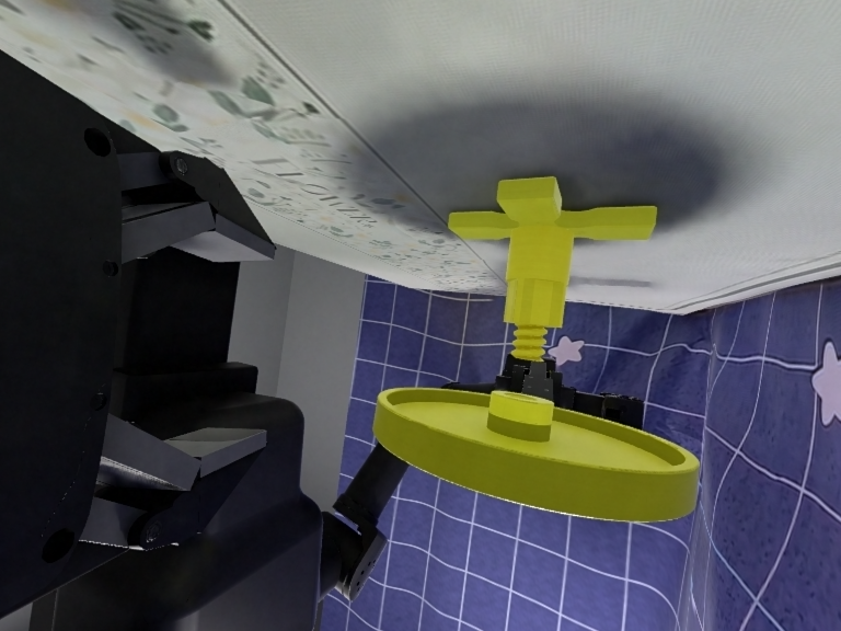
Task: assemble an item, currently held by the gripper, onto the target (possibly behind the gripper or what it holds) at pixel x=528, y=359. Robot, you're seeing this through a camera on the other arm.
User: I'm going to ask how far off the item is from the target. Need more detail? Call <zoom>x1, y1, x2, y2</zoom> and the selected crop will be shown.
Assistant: <zoom>440, 310, 590, 460</zoom>
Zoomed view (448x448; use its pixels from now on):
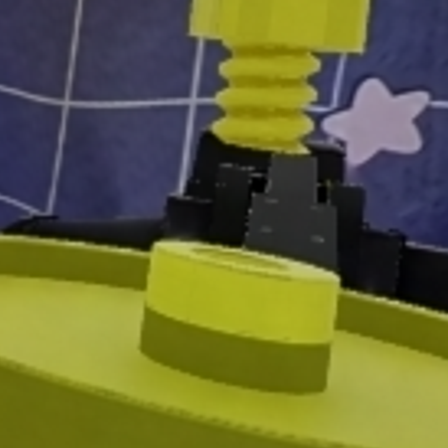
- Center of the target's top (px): [263, 146]
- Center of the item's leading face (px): [244, 259]
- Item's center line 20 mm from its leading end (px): [232, 347]
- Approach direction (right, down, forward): [0.12, -0.99, 0.02]
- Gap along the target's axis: 25.9 mm
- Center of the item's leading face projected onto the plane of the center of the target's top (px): [257, 146]
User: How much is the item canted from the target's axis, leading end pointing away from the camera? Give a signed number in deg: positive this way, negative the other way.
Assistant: 3
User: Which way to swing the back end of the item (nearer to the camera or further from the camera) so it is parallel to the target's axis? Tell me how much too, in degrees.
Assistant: 3° further
